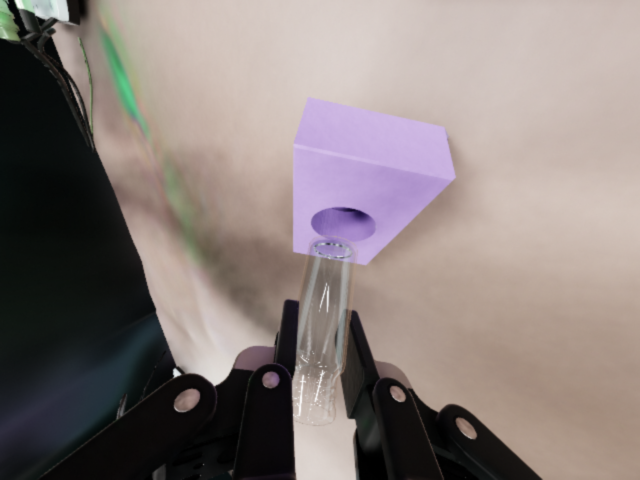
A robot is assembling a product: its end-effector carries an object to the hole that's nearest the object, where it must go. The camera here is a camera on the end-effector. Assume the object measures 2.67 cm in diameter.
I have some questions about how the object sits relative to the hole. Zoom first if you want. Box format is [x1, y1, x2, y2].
[120, 90, 510, 480]
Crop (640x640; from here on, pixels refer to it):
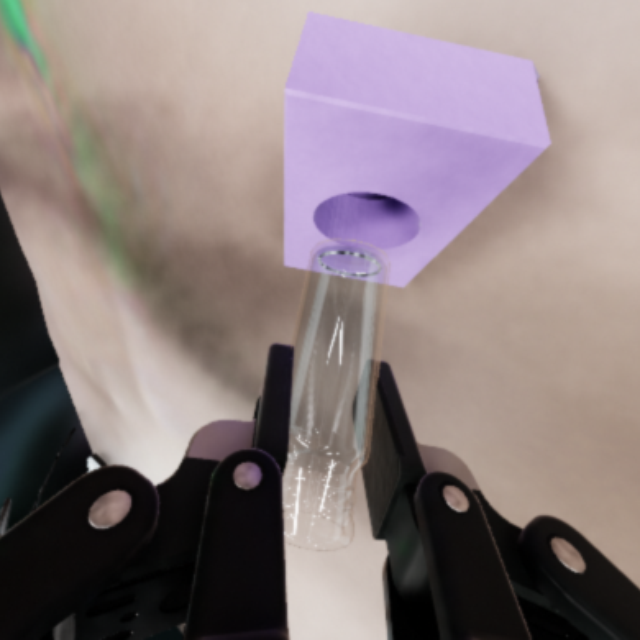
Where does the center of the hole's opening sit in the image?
[365, 224]
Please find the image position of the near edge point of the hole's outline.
[370, 192]
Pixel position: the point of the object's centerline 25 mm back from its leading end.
[339, 328]
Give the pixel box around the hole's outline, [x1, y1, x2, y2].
[313, 192, 420, 249]
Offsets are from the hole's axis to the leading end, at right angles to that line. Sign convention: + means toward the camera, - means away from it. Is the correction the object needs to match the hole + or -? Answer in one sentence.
The correction is +.
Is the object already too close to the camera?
No
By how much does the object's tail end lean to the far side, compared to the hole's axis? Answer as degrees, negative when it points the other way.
4
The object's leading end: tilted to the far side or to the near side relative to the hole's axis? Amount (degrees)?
near side, 4°
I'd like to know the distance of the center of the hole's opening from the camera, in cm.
9.5 cm
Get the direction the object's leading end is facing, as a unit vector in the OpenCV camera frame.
[0.18, -0.91, 0.38]
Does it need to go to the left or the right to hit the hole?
right
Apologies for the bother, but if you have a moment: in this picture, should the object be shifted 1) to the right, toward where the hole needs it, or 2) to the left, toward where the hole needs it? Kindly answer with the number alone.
1
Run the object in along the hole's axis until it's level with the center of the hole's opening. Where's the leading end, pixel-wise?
[351, 250]
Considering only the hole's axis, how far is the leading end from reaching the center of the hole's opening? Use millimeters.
1 mm
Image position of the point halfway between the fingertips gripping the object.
[324, 377]
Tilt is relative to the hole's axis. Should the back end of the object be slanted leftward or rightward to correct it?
It should be slanted rightward.
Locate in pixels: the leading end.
[351, 253]
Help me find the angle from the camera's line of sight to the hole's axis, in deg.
59°
